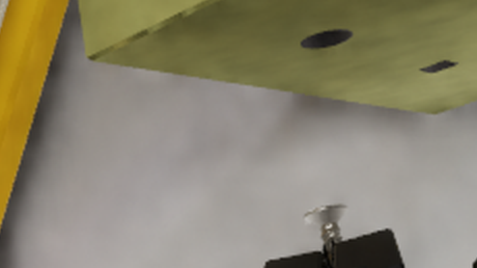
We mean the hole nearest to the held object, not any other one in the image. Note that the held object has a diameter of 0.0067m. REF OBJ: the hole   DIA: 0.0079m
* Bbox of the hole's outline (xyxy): [302, 30, 351, 48]
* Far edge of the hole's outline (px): [327, 46]
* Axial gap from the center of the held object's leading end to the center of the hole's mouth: 27 mm

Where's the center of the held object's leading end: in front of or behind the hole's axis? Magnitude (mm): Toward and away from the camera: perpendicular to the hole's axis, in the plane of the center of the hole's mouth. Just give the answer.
In front, 3 mm

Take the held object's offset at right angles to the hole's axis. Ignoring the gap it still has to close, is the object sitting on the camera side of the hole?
Yes
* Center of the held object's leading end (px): [325, 210]
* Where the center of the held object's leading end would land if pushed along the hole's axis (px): [291, 41]
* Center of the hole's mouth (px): [326, 39]
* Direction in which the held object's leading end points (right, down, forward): [-0.21, -0.91, 0.35]

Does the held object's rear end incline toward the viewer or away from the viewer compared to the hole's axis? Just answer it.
Toward
